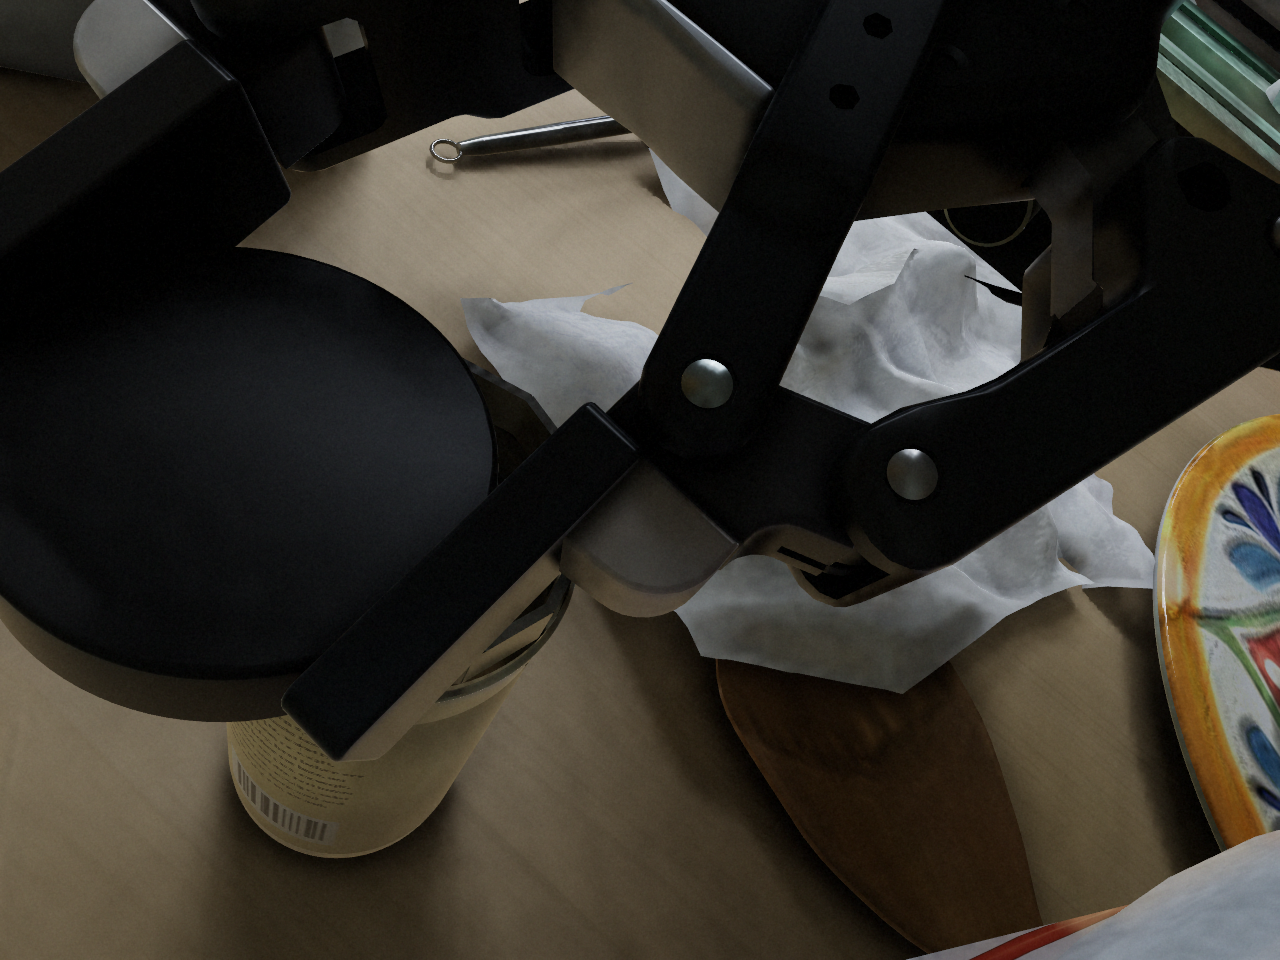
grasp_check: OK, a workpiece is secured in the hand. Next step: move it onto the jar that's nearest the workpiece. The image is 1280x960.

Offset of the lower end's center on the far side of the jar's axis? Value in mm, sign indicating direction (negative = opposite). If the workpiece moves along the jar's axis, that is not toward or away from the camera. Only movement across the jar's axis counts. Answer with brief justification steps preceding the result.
Lower end at (248, 493), jar at (416, 490)
Gap along the axis ≈ 4.8 mm
Pushed straight on, it lands at (248, 514)
Its miss has a component of 44.9 px to the near side
Scale that way ≈ 7.48 px/mm
Offset = 44.9 / 7.48 = 6.0 mm
Answer: -6.0
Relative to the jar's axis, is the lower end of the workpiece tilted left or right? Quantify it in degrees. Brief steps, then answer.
Lower end at (248, 493)
10 mm back along its center line: (248, 442)
If it were straight, that would be at (248, 442)
The difference has a component of 0.2 px left
At about 10.85 px/mm, that's 0.2 / 10.85 = 0.0 mm
Its top leans asin(0.0 / 10) = 0° that way
Answer: 0°
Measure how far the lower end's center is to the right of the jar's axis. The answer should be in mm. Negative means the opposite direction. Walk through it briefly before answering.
Lower end at (248, 493), jar at (416, 490)
Gap along the axis ≈ 4.8 mm
Pushed straight on, it lands at (248, 514)
Its miss has a component of 162.7 px left
Scale that way ≈ 9.04 px/mm
Offset = 162.7 / 9.04 = 18.0 mm
Answer: -18.0
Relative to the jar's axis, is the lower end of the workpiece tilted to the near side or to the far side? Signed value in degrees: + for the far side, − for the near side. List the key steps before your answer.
If it were straight, the workpiece would be seen about 30° from end-on
It's seen about 30° from end-on
Its top leans 30 - 30 = 0°
Answer: 0
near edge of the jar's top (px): (400, 663)
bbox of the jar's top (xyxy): [220, 347, 588, 660]
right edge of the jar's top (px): (592, 513)
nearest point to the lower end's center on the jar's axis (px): (422, 469)
